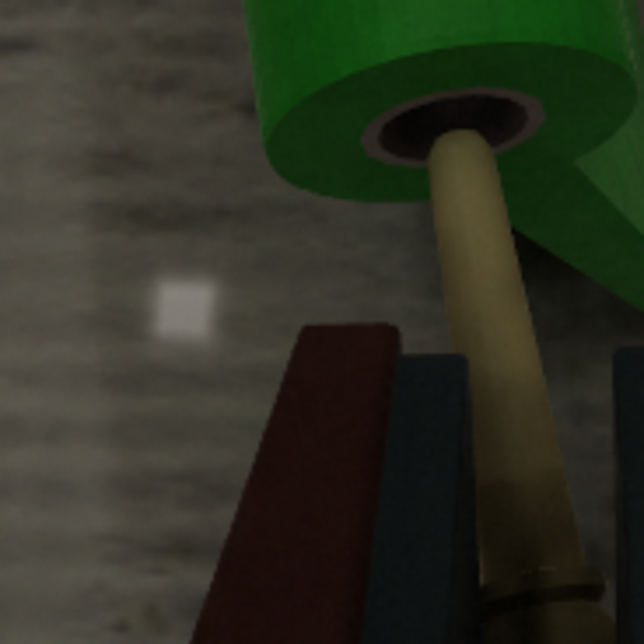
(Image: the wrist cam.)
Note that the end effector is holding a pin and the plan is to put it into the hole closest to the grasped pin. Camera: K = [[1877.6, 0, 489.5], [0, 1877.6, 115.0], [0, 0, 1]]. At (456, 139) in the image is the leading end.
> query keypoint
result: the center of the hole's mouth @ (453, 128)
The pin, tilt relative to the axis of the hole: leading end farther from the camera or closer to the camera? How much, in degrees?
0°

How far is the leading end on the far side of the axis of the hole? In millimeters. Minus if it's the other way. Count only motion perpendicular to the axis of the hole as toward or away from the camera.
-2

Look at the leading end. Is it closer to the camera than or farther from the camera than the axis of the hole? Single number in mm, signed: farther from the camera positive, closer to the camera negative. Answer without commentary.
-2

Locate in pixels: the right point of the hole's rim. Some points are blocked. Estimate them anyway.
(529, 115)

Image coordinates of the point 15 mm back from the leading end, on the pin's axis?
(507, 419)

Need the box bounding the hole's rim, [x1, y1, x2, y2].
[378, 95, 527, 160]

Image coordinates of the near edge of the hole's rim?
(447, 97)

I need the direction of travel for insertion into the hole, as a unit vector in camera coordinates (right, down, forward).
[-0.17, -0.90, 0.40]

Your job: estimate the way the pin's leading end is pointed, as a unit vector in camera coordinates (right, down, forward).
[-0.17, -0.90, 0.40]

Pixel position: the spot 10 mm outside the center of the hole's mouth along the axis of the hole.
(484, 305)

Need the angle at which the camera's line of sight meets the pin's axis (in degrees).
67

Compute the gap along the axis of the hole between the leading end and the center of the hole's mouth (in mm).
2

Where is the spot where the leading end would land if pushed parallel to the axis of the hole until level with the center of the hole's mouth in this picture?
(451, 109)

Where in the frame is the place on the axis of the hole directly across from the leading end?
(458, 157)
